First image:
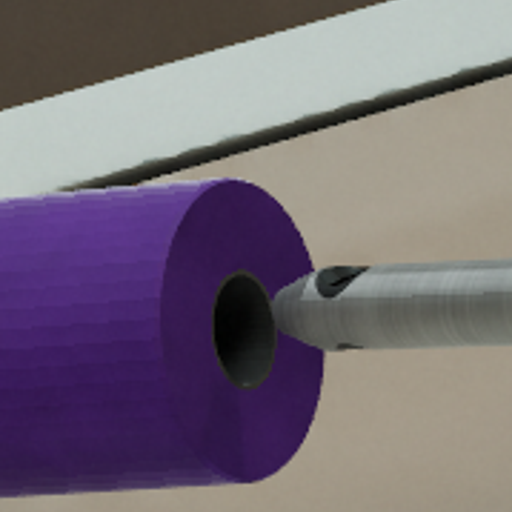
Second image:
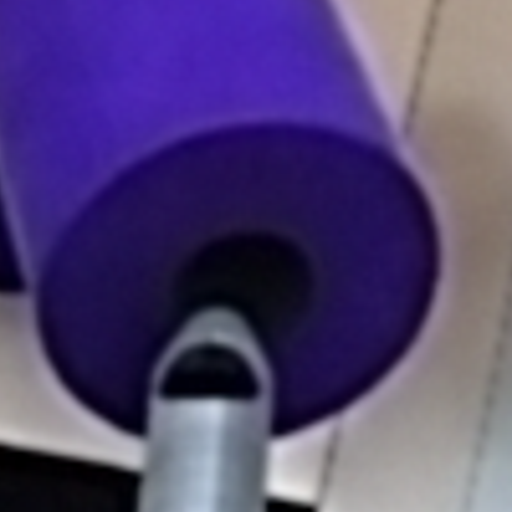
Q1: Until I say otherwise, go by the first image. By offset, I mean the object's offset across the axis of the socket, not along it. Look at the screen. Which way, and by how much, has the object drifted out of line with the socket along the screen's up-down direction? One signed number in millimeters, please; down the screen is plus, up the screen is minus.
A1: -2 mm
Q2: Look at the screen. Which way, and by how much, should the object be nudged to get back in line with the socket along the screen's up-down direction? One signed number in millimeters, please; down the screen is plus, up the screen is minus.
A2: +2 mm
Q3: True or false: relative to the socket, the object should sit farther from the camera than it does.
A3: True
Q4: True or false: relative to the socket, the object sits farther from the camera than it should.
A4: False
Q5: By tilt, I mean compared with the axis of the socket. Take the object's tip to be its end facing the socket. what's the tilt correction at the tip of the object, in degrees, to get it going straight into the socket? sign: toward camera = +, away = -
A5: +15°
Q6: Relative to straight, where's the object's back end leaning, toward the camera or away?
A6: It's leaning toward the camera.
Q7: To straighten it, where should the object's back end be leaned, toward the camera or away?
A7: It should be leaned away from the camera.
